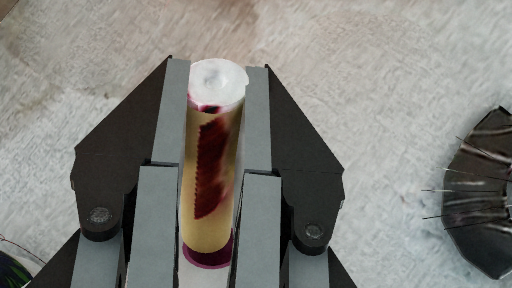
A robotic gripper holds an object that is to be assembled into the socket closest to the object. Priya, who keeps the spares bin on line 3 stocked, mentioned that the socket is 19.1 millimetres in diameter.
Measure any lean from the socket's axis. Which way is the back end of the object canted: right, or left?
It's canted right.

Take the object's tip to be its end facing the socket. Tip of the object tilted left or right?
Left

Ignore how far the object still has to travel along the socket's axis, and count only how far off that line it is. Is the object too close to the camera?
No.

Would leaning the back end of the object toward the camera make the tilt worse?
Yes

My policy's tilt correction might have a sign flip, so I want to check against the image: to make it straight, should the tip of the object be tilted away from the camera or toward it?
The tip should be tilted toward the camera.

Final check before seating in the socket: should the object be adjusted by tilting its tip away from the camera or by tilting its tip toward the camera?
It should be adjusted by tilting its tip 16° toward the camera.

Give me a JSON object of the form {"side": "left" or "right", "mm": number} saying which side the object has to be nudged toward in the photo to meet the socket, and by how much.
{"side": "right", "mm": 2.5}

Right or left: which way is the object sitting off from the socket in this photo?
left
